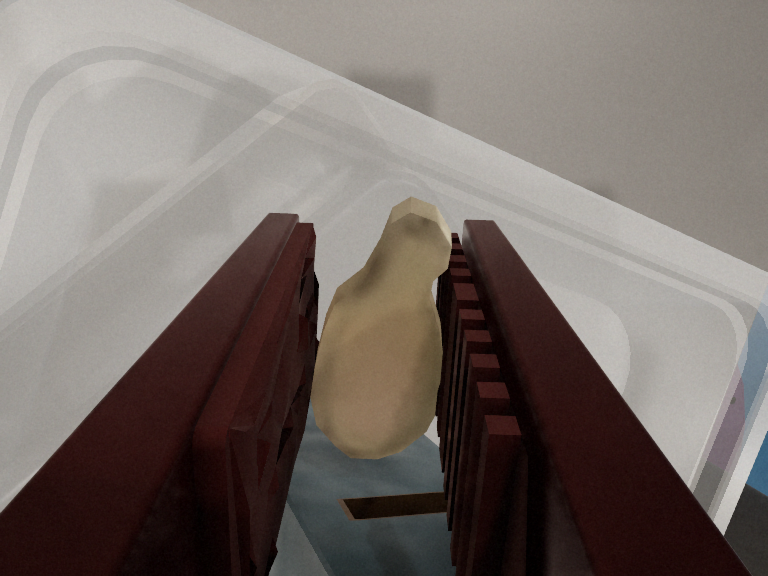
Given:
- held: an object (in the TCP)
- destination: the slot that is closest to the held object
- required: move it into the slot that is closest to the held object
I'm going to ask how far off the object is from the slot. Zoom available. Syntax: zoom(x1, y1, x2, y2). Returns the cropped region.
zoom(130, 146, 560, 576)
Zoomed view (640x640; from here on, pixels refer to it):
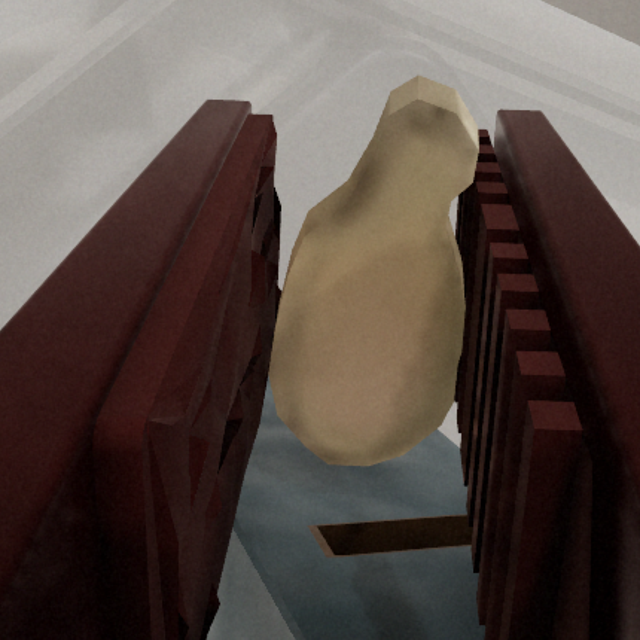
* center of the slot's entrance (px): (417, 533)
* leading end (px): (353, 454)
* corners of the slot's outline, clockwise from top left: (313, 525), (486, 513), (515, 540), (335, 556)
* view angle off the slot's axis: 63°
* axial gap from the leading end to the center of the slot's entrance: 6 mm
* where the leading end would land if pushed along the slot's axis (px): (341, 521)

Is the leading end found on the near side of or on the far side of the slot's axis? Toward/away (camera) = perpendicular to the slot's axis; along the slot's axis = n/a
near side

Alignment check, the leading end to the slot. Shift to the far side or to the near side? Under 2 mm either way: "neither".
neither

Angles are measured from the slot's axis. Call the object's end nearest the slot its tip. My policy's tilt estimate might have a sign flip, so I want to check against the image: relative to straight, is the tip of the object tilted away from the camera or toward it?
The tip is tilted away from the camera.

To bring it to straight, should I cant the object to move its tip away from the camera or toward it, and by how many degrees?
Tip toward the camera, 23°

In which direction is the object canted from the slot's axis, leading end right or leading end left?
left

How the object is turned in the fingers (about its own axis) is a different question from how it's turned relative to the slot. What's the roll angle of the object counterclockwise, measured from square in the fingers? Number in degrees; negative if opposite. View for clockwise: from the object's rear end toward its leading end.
5

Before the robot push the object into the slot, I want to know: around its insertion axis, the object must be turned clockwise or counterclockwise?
Counterclockwise

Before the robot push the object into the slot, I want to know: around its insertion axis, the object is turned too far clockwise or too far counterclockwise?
Too far clockwise

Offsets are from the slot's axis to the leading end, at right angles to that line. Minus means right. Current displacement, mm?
7 mm

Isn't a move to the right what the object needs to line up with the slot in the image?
Yes
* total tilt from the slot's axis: 23°
